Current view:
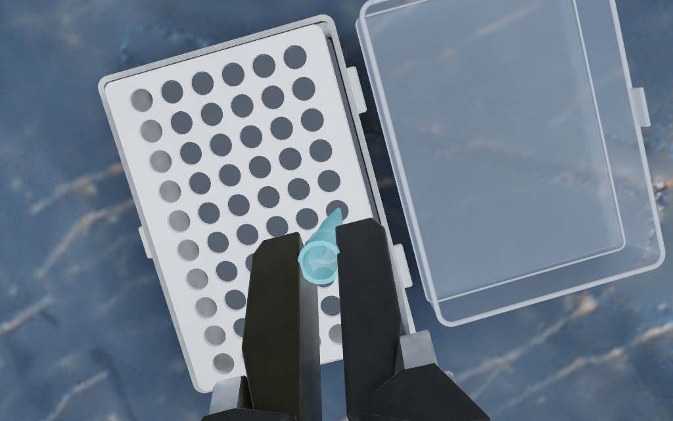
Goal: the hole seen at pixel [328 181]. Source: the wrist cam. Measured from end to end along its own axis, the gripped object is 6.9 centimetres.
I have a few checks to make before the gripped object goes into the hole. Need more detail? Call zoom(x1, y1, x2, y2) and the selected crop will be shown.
zoom(290, 130, 410, 250)
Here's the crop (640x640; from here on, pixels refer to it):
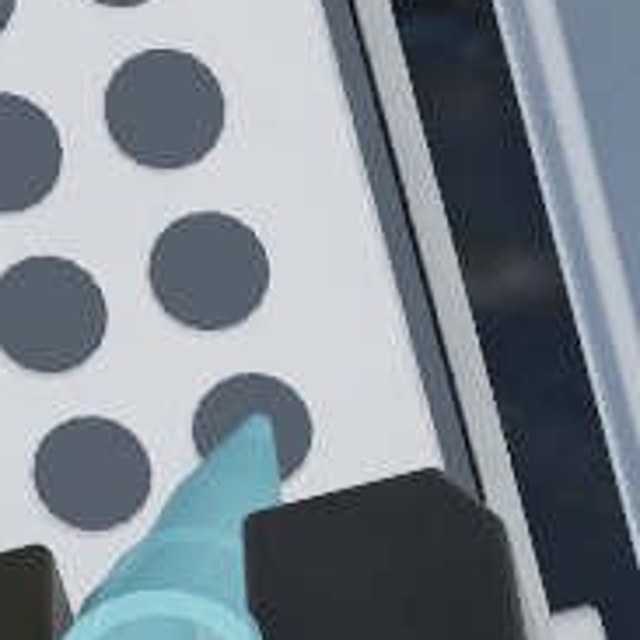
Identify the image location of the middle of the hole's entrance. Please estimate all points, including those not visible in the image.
(207, 273)
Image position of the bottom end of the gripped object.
(257, 427)
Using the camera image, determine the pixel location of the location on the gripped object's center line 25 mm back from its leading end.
(231, 503)
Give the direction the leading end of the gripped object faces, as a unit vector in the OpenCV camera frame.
[0.06, -0.15, 0.99]
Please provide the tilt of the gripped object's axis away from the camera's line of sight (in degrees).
9
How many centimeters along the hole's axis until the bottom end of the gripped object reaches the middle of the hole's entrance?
Unclear when looking along the axis: roughly 1.20 to 3.60 cm. A side view would settle it.
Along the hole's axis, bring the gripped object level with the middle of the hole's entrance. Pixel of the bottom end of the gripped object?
(266, 378)
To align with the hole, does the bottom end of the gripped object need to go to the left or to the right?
left
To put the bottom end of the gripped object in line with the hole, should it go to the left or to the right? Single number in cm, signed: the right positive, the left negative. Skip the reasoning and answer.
-0.37
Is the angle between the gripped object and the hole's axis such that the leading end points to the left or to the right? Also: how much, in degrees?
1° right
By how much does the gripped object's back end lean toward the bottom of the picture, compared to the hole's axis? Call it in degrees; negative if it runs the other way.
-1
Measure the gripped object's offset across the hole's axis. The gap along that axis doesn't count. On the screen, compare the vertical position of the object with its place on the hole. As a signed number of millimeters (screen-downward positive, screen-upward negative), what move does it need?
-6.6 mm
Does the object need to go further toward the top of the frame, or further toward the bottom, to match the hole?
Further toward the top
